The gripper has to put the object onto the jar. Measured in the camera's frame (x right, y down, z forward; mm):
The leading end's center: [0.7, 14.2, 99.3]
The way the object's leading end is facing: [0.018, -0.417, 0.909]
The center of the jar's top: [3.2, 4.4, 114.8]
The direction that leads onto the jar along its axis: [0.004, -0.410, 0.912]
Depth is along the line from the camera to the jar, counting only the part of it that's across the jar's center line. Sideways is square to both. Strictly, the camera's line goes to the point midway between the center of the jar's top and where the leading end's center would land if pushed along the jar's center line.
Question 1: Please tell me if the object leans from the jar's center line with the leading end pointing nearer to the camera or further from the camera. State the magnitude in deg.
0°
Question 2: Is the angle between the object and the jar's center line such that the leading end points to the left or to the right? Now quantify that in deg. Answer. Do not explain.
right, 1°
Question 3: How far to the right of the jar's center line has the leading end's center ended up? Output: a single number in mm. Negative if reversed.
-2.5
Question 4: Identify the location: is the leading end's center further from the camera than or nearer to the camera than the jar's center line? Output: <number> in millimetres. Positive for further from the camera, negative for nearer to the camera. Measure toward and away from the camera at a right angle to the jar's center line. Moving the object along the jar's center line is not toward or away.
2.5
